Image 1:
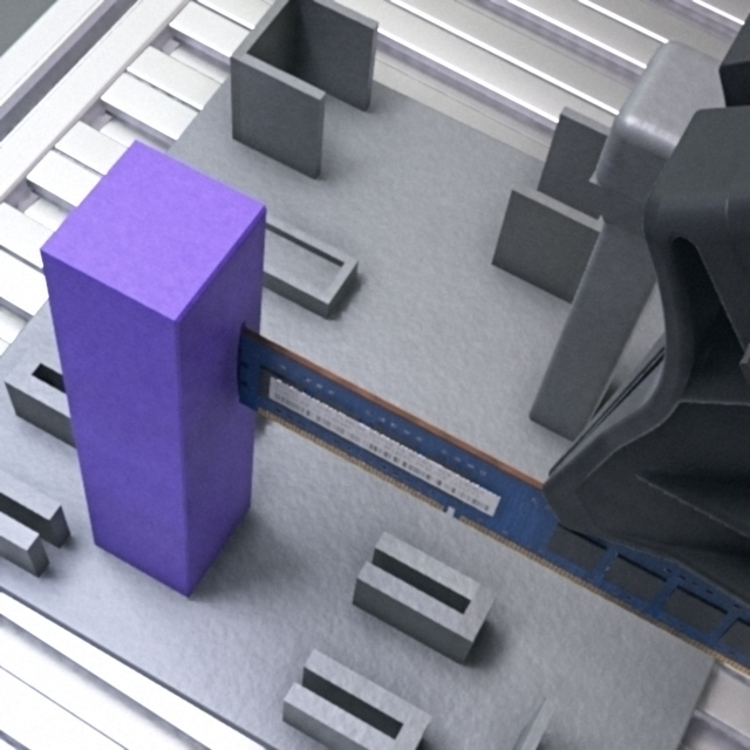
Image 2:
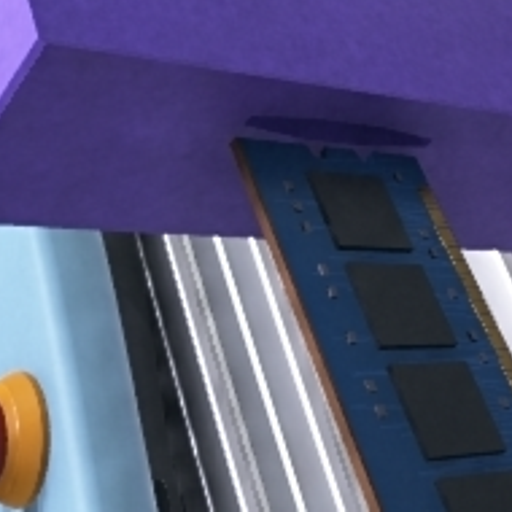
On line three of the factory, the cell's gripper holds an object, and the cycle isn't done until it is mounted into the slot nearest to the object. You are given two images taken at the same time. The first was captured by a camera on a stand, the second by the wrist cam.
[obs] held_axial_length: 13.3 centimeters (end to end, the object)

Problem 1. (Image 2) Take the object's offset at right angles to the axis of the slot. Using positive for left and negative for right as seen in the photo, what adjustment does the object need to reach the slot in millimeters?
-2.8 mm
